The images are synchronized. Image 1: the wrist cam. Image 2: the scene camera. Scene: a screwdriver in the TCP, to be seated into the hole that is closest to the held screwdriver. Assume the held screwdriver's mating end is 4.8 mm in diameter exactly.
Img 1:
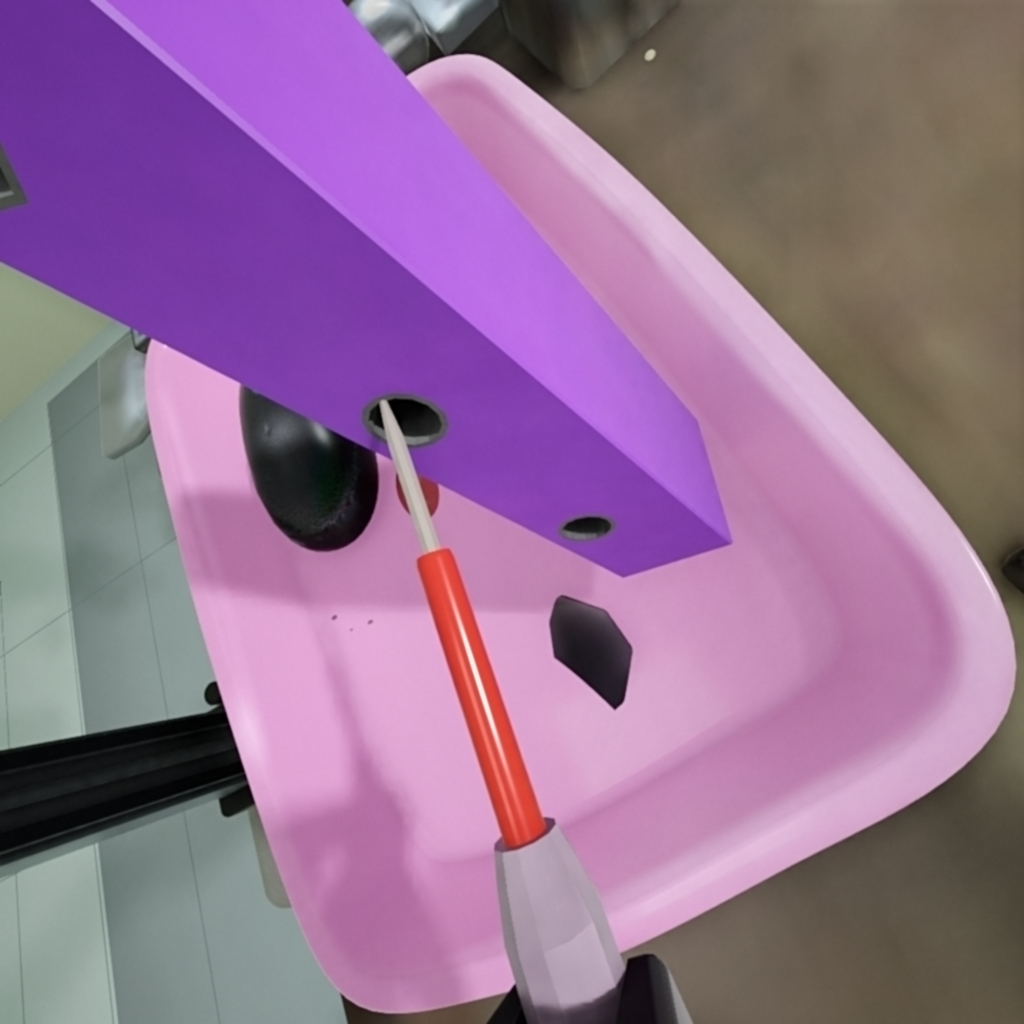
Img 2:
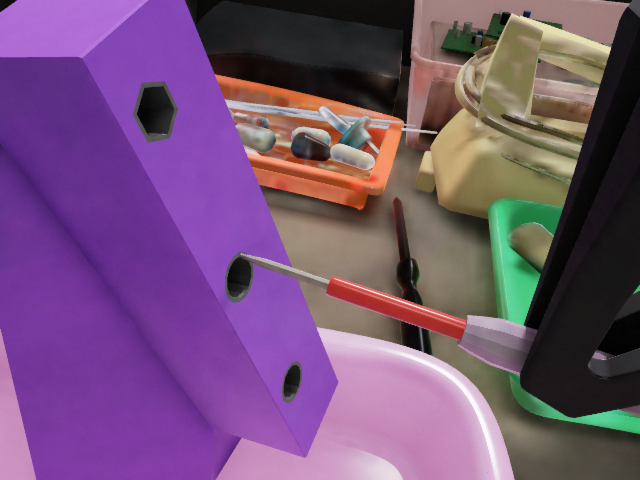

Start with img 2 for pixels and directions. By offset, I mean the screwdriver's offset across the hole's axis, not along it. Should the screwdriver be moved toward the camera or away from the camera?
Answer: away from the camera
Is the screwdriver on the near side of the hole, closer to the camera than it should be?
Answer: Yes
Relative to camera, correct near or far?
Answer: Far
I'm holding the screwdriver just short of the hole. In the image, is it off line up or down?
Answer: up
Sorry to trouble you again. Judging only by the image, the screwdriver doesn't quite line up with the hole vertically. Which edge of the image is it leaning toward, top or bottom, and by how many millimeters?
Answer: Top, 5.2 mm
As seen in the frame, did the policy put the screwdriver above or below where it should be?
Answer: Above
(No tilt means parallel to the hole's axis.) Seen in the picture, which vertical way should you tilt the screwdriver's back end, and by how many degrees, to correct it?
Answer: Up, 9°
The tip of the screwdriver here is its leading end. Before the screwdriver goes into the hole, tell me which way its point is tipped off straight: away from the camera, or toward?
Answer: Toward
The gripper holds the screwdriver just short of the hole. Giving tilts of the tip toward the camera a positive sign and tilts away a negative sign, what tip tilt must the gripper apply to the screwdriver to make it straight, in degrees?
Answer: -20°
